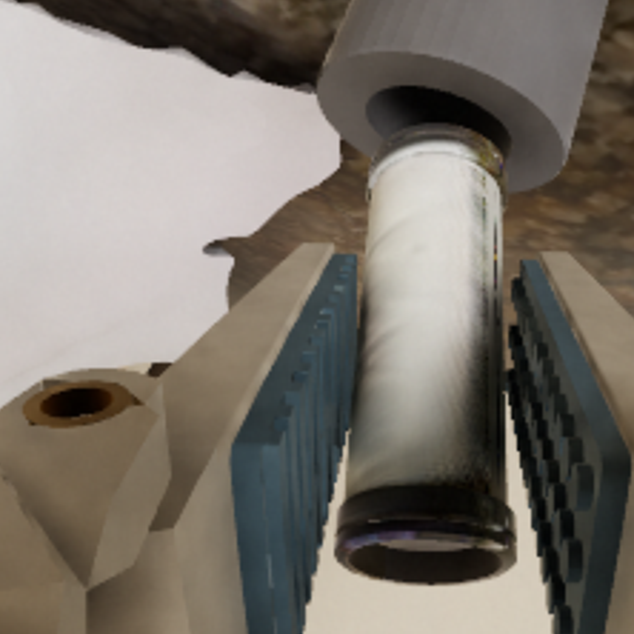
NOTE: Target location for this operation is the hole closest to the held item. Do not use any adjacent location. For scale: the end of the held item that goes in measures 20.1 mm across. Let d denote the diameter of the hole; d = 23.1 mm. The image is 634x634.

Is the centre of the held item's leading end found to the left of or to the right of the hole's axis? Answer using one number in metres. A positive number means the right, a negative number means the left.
0.0020
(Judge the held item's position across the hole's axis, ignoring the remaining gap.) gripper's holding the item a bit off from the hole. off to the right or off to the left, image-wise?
to the right
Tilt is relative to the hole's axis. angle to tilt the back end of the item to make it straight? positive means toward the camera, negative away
-20.3°
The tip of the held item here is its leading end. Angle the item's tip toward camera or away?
toward
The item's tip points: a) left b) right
a
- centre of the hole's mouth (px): [438, 130]
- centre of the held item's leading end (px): [438, 171]
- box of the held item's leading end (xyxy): [370, 121, 506, 216]
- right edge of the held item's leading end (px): [503, 184]
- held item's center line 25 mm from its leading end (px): [433, 310]
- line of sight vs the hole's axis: 61.7°
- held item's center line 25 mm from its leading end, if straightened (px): [387, 328]
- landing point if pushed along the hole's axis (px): [451, 131]
